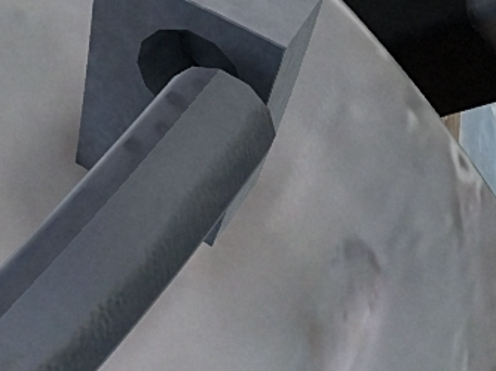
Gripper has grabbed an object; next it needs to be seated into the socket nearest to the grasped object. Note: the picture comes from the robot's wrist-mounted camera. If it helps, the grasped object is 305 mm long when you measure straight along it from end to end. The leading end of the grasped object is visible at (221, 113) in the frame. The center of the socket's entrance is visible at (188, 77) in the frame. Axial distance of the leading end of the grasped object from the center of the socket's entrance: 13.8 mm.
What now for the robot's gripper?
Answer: Tilt the object's rear end 5° towards the camera, pivoting on its leading end. Shift the object 15.8 mm left and 10.2 mm away from the camera. Then push it straight in.
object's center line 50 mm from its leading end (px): (139, 218)
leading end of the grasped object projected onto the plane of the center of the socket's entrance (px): (238, 91)
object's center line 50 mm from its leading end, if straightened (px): (144, 209)
